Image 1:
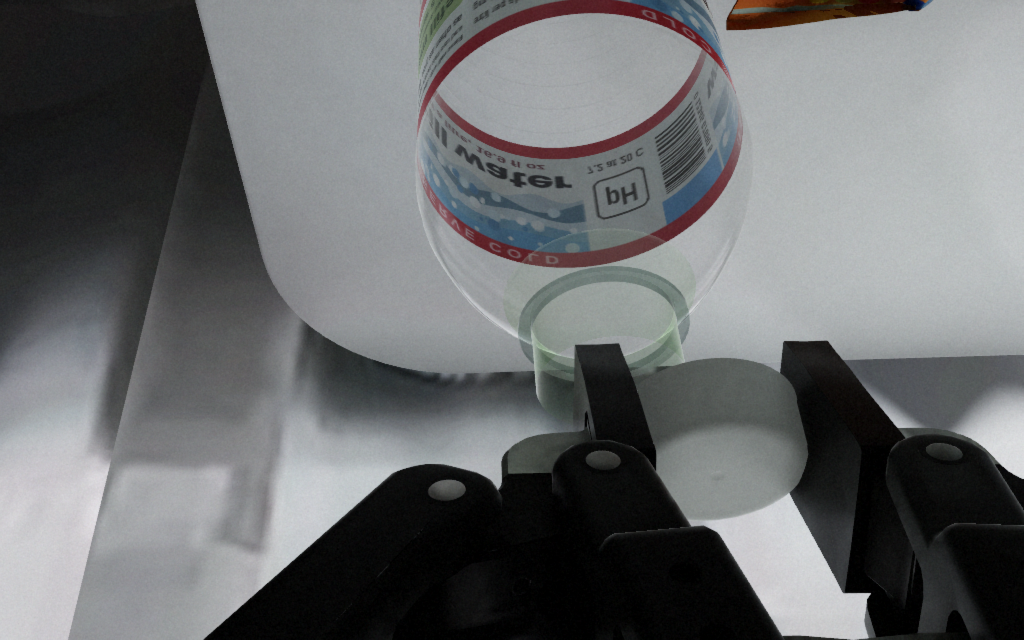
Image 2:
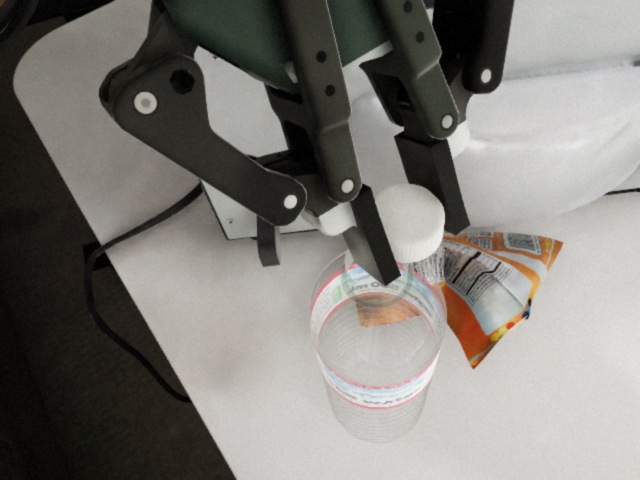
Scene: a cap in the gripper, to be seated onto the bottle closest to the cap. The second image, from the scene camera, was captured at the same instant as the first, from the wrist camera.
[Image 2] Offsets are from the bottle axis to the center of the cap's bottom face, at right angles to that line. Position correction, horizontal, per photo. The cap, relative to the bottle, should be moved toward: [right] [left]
Left
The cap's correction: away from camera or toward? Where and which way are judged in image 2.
Toward the camera.
